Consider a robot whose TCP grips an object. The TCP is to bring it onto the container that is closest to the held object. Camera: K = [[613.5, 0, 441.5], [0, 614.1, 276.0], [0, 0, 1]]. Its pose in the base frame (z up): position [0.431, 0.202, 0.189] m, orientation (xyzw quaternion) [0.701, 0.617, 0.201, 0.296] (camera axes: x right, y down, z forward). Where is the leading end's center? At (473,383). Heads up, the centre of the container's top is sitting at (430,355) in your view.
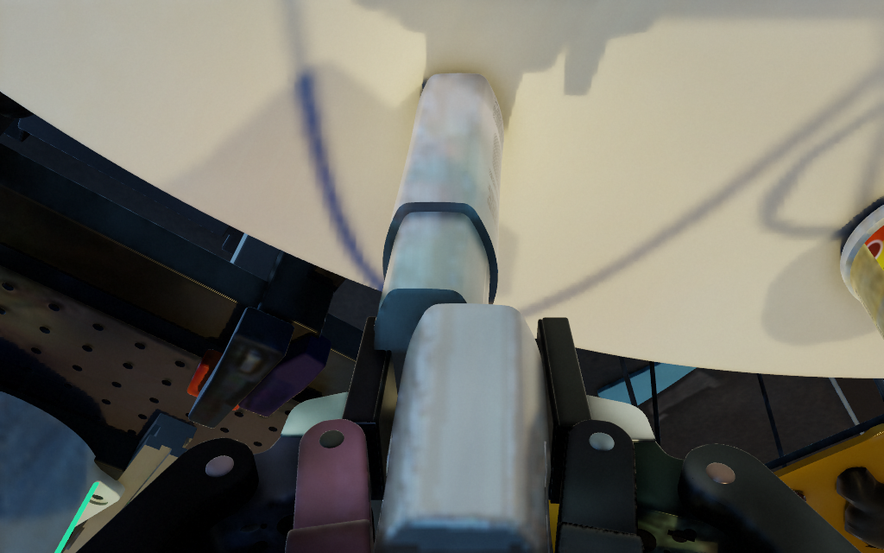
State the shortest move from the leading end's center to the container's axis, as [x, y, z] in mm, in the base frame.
[-1.1, -9.8, 0.0]
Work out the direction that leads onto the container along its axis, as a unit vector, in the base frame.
[0.00, 0.00, -1.00]
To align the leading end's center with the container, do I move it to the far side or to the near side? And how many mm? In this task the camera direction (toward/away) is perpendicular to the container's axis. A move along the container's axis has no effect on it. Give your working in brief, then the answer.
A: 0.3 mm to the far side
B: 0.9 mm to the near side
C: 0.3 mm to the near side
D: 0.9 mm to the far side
Leading end at (473,383), container at (430,355)
Gap along the axis ≈ 7.5 mm
Pushed straight on, it lands at (474,356)
Its miss has a component of 2.8 px to the near side
Scale that way ≈ 3.0 px/mm
Offset = 2.8 / 3.0 = 0.9 mm
Answer: D
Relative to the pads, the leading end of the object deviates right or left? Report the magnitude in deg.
3° right
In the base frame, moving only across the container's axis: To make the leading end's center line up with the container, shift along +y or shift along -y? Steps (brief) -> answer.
Move right ≈ -9.8 mm, along [0.21, 0.98, 0.00]
Move to the far side ≈ 0.9 mm, along [0.98, -0.21, 0.00]
y: -9.8 × 0.98 + 0.9 × -0.21 = -9.8 mm
Answer: -y
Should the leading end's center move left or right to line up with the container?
Left
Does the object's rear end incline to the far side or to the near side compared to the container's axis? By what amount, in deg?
2° to the near side
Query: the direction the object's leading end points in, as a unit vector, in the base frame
[0.03, -0.01, -1.00]
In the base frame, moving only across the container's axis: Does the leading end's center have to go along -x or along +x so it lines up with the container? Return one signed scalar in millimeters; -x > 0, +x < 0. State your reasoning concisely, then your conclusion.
Move right ≈ -9.8 mm, along [0.21, 0.98, 0.00]
Move to the far side ≈ 0.9 mm, along [0.98, -0.21, 0.00]
x: -9.8 × 0.21 + 0.9 × 0.98 = -1.2 mm
Answer: 1.2
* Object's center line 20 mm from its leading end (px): (468,467)
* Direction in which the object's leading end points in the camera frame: [0.08, -0.64, 0.77]
